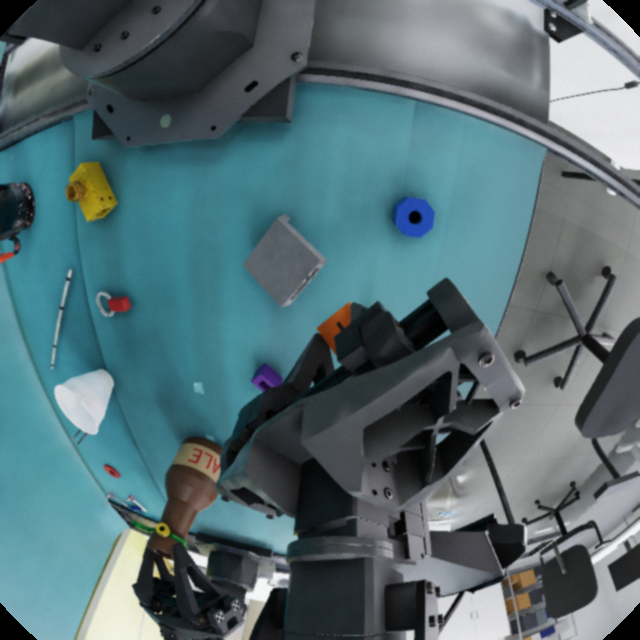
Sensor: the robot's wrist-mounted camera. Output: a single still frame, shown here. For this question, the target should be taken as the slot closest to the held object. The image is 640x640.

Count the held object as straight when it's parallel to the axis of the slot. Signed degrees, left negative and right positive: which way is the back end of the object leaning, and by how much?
-7°
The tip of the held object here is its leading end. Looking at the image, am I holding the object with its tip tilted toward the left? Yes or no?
No
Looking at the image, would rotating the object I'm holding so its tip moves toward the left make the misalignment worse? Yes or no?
No
